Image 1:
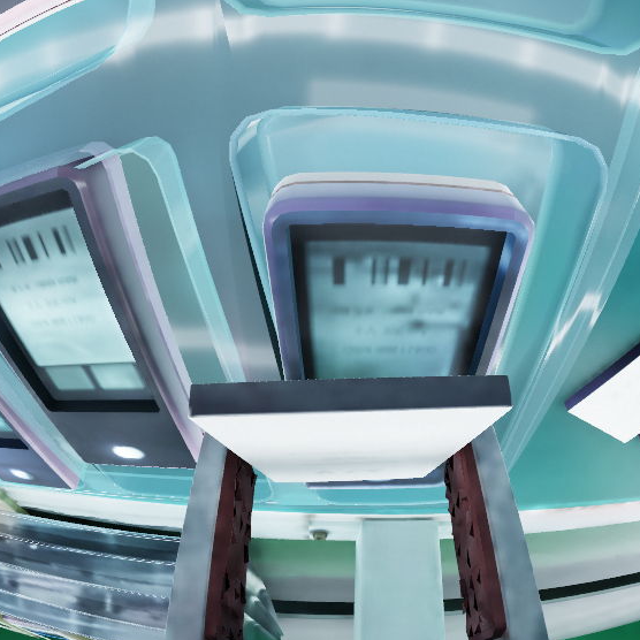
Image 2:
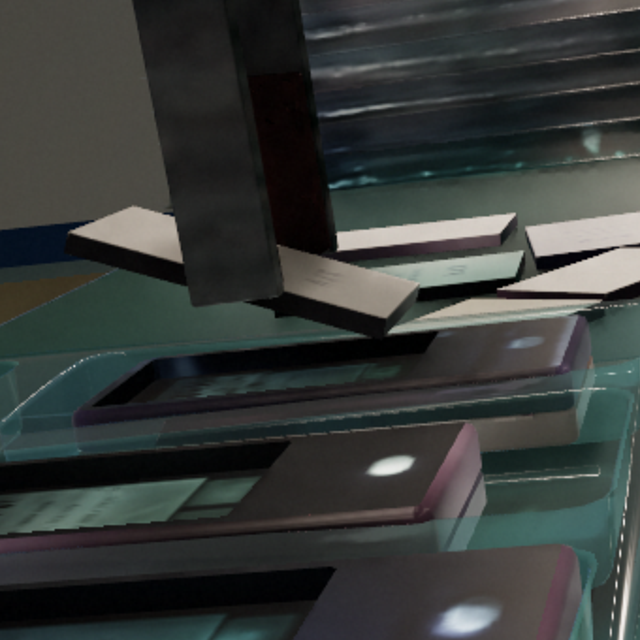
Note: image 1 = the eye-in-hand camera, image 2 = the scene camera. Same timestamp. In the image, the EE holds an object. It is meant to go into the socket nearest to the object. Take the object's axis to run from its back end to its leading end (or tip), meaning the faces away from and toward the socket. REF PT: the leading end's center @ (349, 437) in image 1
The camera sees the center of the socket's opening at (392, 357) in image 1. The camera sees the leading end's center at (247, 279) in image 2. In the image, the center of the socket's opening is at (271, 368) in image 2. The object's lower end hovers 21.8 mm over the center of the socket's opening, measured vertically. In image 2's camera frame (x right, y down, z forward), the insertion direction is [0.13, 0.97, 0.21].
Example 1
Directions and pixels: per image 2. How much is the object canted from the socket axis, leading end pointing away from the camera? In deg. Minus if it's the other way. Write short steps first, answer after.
If it were straight, the object would be seen about 81° from end-on
It's seen about 77° from end-on
Its back end leans 81 - 77 = 4° towards the camera, so its leading end points away from the camera
Answer: +4
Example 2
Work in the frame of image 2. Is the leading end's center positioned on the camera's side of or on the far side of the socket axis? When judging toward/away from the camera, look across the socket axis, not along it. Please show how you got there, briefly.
Image 2: leading end at (247, 279), socket at (271, 368)
Image 1: leading end at (349, 437), socket at (392, 357)
Let g be the gap along the axis, d the offset away from image 2's camera, and s the offset to the right in image 2
s ≈ -2.1 mm
In image 2 it looks 19.3 mm out along the axis: 0.98 g + 0.2 d = 19.3
In image 1 it looks -10.2 mm across the axis (right is positive): 0.99 d + 0.13 s = -10.2
Solving: g = 21.7 mm, d = -10.0 mm
Answer: camera's side
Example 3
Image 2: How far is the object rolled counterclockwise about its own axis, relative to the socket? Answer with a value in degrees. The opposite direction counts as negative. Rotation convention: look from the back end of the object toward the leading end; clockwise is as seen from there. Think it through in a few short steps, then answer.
Across its leading end, its midline runs from (97, 238) to (399, 320)
Matched to the socket, that would run from (98, 238) to (399, 320)
So it's rolled about 0°
Answer: 0
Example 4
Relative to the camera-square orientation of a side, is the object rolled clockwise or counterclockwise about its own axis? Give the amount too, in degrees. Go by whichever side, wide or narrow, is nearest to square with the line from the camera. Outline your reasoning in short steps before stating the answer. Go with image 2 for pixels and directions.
Across its leading end, its midline runs from (97, 238) to (399, 320)
Square to the camera, that would run from (89, 244) to (402, 313)
So it's rolled about 12° clockwise
Answer: clockwise, 12 deg
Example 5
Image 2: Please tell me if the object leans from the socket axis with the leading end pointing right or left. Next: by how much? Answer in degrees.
left, 21 deg
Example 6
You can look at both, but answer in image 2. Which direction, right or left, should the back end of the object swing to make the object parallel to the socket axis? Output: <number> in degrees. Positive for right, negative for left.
-21
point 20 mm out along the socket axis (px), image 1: (399, 427)
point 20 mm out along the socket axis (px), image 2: (257, 278)
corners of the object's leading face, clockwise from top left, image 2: (63, 253), (129, 225), (415, 302), (381, 340)
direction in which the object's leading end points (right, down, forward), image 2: [-0.23, 0.94, 0.24]
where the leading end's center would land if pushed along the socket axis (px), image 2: (263, 378)
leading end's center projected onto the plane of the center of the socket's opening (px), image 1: (348, 360)
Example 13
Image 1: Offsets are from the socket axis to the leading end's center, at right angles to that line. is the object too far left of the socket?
yes
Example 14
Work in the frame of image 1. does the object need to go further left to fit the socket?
no
